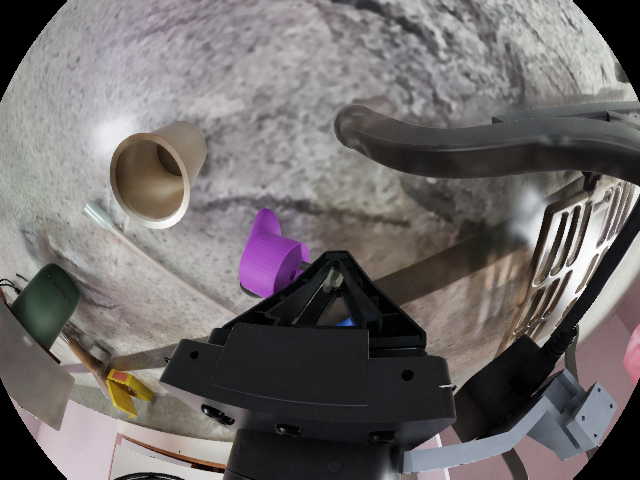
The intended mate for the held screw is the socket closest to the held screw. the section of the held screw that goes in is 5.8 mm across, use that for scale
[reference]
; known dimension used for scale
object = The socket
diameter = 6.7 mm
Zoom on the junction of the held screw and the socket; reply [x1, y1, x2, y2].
[270, 210, 370, 310]
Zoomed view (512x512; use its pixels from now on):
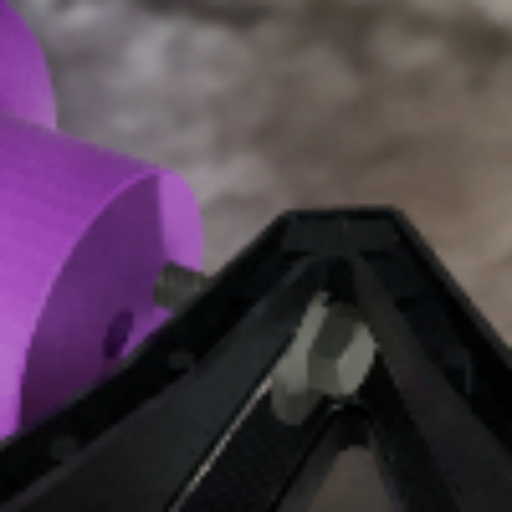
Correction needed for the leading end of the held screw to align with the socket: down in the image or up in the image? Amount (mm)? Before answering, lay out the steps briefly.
Leading end at [161, 281], socket at [118, 334]
Gap along the axis ≈ 2.8 mm
Pushed straight in, it lands at [141, 274]
Its miss has a component of 64.4 px up in the image
Scale that way ≈ 8.24 px/mm
Offset = 64.4 / 8.24 = 7.8 mm
So: 7.8 mm down
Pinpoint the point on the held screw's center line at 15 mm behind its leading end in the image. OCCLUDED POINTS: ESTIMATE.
[268, 323]
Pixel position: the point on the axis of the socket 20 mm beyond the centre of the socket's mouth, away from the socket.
[264, 394]
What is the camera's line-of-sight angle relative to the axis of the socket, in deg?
65
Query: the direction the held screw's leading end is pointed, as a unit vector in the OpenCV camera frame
[-0.85, -0.27, 0.45]
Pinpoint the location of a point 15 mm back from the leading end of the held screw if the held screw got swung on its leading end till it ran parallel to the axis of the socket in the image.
[272, 325]
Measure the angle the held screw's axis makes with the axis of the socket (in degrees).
5
